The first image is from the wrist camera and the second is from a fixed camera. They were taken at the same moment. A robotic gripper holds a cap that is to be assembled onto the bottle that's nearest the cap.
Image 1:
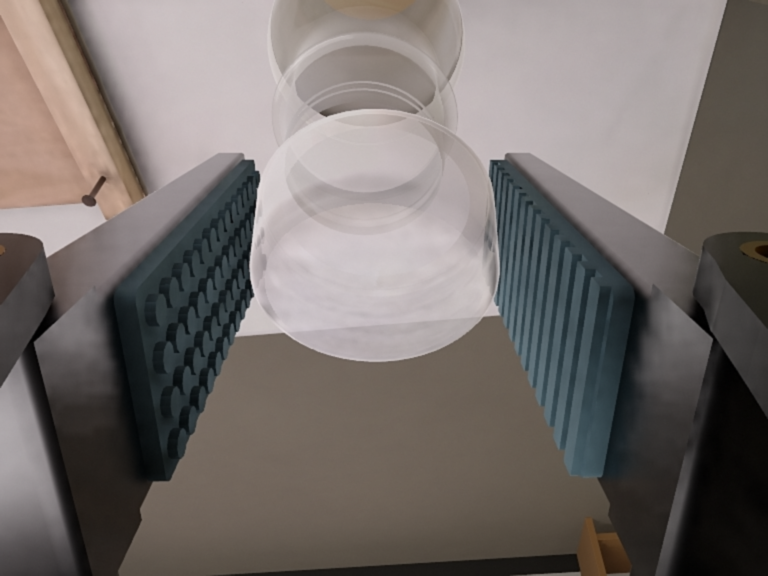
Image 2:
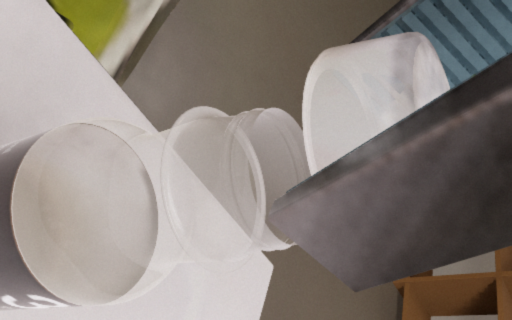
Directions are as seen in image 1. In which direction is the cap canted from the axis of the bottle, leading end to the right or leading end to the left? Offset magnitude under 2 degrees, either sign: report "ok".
ok

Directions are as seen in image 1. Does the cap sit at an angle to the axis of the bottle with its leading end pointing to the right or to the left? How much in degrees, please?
1 degree right
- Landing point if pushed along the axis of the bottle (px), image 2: (273,161)
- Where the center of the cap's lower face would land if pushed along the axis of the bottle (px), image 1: (375,153)

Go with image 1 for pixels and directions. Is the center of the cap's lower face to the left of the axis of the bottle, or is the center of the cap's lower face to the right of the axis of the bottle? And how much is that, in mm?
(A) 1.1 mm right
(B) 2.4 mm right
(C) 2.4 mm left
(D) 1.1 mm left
B

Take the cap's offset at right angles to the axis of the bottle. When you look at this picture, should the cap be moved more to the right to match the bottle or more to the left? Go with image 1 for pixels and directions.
left
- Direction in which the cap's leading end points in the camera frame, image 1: [0.00, -0.72, 0.69]

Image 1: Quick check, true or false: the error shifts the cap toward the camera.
True
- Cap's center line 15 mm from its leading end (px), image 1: (375,267)
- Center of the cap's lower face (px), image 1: (375,210)
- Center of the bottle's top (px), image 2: (275,177)

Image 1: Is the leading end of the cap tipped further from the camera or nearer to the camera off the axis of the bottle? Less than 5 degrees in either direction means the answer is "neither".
neither
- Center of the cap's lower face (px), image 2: (346,146)
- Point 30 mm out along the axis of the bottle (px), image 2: (400,153)
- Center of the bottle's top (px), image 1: (364,166)
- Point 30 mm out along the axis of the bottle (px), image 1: (361,263)
